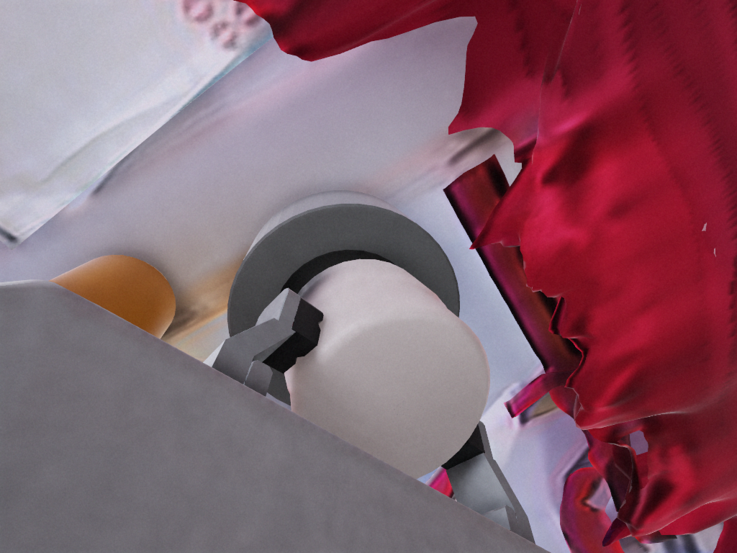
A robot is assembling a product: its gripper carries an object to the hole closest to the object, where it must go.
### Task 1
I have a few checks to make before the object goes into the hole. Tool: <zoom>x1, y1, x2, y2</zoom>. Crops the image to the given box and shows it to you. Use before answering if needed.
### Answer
<zoom>190, 180, 500, 490</zoom>
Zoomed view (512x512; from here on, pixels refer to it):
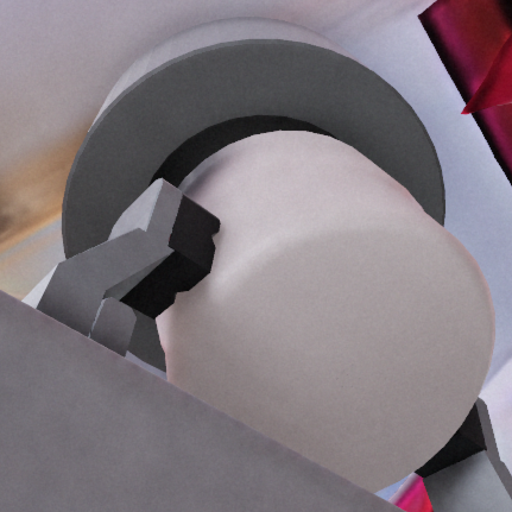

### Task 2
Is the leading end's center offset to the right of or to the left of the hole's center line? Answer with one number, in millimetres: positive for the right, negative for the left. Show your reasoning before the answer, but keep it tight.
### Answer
Leading end at [283, 255], hole at [262, 232]
Gap along the axis ≈ 19.2 mm
Pushed straight in, it lands at [275, 225]
Its miss has a component of 14.4 px to the right
Scale that way ≈ 3.27 px/mm
Offset = 14.4 / 3.27 = 4.4 mm
Answer: 4.4

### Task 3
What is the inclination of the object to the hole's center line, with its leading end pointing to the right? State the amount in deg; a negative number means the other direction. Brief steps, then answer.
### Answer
Leading end at [283, 255]
50 mm back along its center line: [339, 360]
If it were straight, that would be at [315, 374]
The difference has a component of 26.3 px to the right
At about 4.93 px/mm, that's 26.3 / 4.93 = 5.3 mm
Its back end leans asin(5.3 / 50) = 6° that way, so its leading end points to the left
Answer: -6

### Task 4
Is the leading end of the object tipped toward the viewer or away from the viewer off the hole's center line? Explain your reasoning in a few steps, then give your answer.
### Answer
If it were straight, the object would be seen about 30° from end-on
It's seen about 29° from end-on
Its back end leans 30 - 29 = 1° toward the viewer, so its leading end points away from the viewer
Answer: away
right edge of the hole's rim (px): [379, 202]
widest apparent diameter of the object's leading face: 257 px
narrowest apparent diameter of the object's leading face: 227 px
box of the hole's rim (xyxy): [138, 115, 378, 334]
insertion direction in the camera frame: [-0.15, -0.34, 0.93]
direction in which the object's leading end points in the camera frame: [-0.24, -0.28, 0.93]
